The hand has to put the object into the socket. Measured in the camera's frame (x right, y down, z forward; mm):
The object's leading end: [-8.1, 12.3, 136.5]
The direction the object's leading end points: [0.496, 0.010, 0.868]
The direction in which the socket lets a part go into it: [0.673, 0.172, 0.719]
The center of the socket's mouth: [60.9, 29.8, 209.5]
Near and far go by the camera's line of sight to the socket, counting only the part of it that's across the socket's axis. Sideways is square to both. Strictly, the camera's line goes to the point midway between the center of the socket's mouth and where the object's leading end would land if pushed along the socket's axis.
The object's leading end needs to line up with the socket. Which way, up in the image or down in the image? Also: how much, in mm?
0.1 mm up

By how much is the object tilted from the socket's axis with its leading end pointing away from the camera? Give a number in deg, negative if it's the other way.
14

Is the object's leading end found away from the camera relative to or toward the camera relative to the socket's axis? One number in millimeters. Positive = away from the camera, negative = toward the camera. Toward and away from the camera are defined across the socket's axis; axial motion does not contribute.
0.4

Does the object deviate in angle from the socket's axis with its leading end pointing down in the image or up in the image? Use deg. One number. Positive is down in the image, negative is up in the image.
-9
